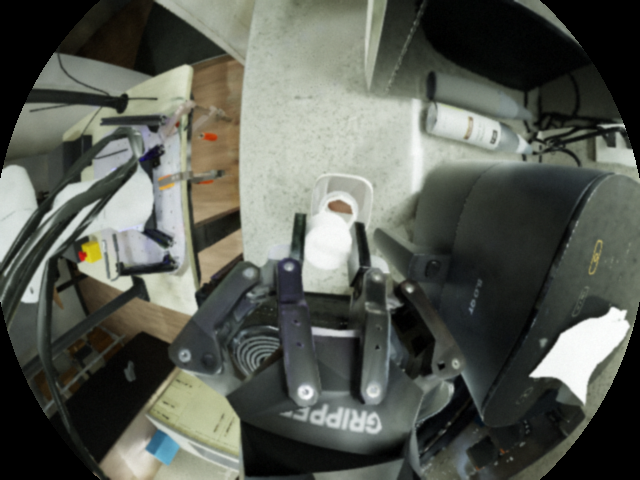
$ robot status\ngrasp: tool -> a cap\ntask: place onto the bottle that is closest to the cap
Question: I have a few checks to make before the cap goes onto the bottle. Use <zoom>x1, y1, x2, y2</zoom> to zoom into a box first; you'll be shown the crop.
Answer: <zoom>270, 170, 370, 270</zoom>
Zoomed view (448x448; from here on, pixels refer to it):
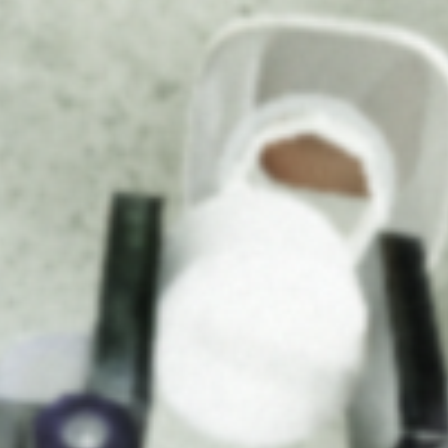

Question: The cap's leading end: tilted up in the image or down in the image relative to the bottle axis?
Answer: up

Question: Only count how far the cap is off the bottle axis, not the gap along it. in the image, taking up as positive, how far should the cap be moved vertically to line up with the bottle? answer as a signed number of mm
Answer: +11 mm

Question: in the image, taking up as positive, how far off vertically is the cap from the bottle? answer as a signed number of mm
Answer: -11 mm

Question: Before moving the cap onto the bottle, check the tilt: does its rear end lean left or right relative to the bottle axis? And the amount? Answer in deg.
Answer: right, 10°

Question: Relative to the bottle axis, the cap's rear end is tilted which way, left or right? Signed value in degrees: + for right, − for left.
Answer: +10
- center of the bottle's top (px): (304, 203)
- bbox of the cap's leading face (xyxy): [151, 188, 352, 376]
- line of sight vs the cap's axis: 23°

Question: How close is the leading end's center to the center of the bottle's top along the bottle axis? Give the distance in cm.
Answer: Can't tell exactly when looking along the axis: probably 0.7 to 2.4 cm. A look from the side would help.
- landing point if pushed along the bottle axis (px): (259, 267)
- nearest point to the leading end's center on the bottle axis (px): (300, 216)
